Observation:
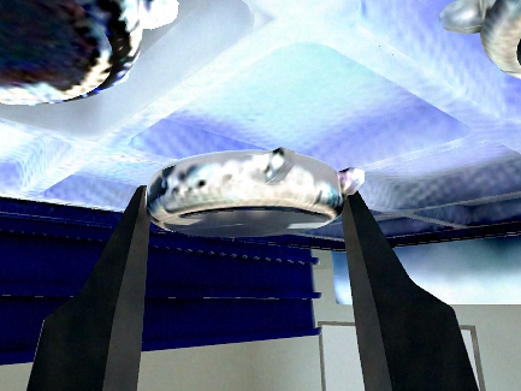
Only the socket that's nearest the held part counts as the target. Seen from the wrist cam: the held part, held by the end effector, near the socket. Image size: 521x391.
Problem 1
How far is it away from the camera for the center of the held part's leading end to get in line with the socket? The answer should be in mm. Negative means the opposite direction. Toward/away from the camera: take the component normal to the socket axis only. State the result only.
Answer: -4.1
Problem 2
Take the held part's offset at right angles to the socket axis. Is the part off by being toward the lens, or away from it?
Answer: Away from the lens, 4.1 mm.
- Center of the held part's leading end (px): (243, 173)
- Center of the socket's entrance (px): (293, 140)
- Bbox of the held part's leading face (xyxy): [154, 143, 332, 194]
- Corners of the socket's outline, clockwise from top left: (115, 146), (304, 34), (483, 133), (288, 186)
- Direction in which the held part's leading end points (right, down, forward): [-0.02, -0.95, 0.31]
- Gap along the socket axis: 6.5 mm
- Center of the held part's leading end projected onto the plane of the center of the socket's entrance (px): (242, 148)
